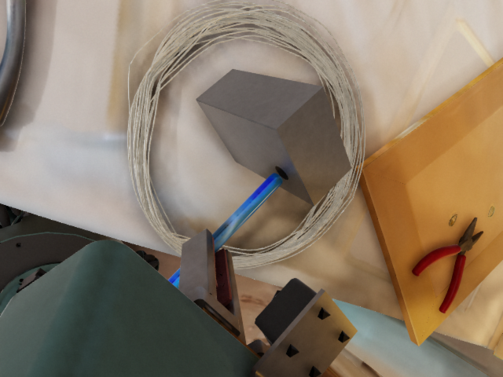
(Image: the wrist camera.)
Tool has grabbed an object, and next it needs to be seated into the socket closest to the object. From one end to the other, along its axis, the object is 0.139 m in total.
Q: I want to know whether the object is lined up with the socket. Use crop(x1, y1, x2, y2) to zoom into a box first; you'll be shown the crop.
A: crop(210, 130, 310, 230)
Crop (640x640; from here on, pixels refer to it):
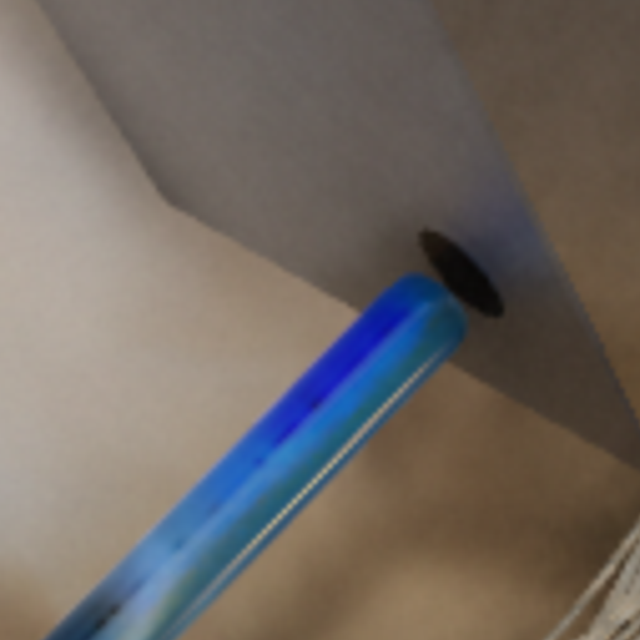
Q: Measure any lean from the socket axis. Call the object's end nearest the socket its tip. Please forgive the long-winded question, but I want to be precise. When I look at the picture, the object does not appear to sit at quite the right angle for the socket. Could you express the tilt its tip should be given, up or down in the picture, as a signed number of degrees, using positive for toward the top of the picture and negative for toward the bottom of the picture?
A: -2°
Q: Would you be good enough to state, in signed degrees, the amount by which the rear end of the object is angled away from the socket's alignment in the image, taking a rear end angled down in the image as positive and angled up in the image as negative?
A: +2°
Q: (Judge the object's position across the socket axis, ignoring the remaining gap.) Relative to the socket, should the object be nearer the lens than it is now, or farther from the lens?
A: Nearer
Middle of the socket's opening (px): (461, 273)
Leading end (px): (444, 295)
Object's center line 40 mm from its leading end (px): (155, 590)
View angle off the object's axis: 73 degrees
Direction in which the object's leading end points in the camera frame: [0.69, -0.69, 0.22]
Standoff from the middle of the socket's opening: 1.4 mm
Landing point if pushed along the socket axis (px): (454, 286)
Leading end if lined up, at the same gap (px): (451, 283)
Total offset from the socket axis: 4.2 mm
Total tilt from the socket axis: 2 degrees
